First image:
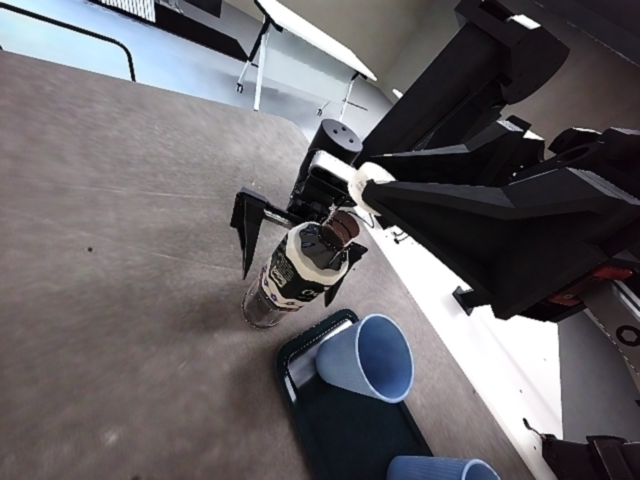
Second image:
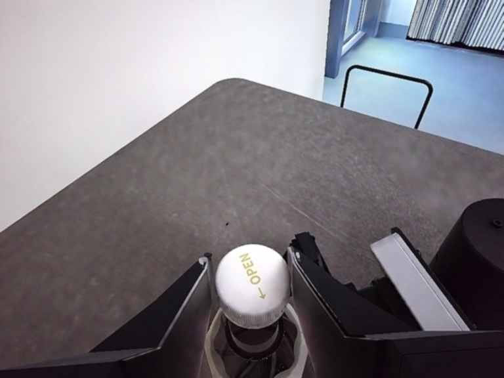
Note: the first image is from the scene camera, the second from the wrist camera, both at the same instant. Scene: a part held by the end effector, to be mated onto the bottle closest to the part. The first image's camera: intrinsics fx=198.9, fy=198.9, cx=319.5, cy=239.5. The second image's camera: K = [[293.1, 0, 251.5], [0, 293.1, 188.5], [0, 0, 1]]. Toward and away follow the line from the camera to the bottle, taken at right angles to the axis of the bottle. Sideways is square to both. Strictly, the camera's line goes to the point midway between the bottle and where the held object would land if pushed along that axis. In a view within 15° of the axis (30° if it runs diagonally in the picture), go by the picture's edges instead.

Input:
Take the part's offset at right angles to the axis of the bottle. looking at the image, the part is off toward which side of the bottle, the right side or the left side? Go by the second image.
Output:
the right side

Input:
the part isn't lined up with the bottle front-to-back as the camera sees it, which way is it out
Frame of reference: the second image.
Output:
back, away from the camera

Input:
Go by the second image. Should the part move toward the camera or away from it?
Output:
toward
